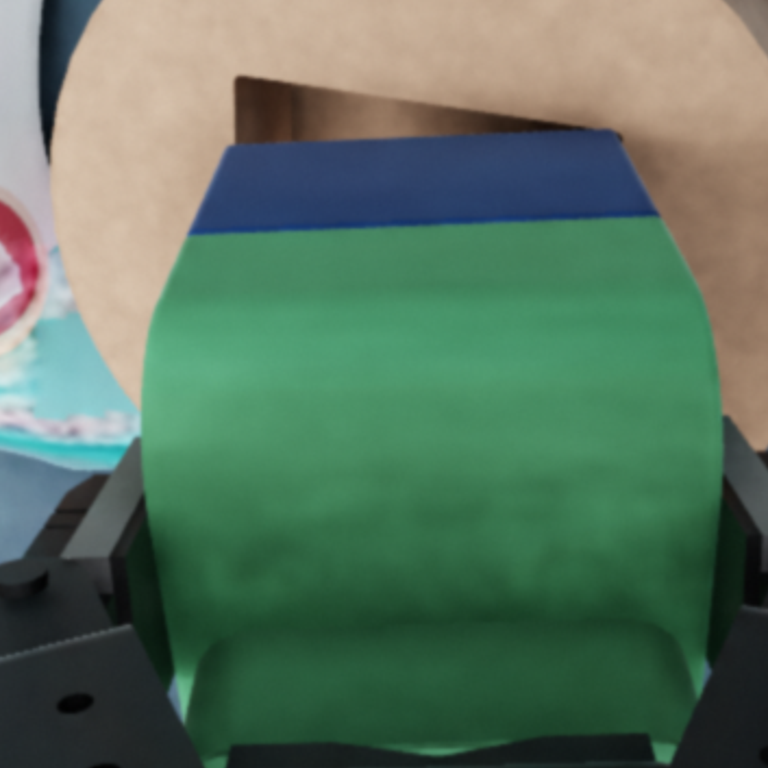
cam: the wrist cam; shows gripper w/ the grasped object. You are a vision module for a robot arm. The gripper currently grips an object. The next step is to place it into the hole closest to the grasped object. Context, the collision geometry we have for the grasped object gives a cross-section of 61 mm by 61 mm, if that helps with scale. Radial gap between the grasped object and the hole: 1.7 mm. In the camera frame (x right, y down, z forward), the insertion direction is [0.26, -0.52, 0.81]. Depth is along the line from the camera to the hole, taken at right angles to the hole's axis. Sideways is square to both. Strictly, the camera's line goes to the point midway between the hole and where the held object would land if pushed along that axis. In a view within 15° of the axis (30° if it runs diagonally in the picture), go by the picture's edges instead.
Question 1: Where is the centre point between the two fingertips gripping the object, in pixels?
[432, 500]
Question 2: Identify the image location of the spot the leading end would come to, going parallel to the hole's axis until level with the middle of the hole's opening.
[439, 284]
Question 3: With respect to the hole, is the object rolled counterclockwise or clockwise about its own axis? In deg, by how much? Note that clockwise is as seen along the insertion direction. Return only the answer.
6 degrees counterclockwise
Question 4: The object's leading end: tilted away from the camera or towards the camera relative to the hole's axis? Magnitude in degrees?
11 degrees away
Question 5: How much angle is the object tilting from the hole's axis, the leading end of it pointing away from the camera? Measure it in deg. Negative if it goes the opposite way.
+11
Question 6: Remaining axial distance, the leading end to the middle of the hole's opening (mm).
9.8 mm
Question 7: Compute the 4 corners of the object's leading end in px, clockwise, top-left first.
[223, 142], [616, 126], [602, 460], [262, 472]
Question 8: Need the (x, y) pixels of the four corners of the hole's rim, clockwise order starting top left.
[233, 74], [624, 133], [568, 460], [240, 393]
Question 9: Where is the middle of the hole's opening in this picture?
[410, 278]
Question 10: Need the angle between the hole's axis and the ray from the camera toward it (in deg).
32
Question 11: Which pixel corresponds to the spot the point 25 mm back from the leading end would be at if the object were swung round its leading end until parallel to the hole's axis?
[386, 393]
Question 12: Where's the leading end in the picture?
[426, 312]
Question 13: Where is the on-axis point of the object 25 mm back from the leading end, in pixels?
[428, 383]
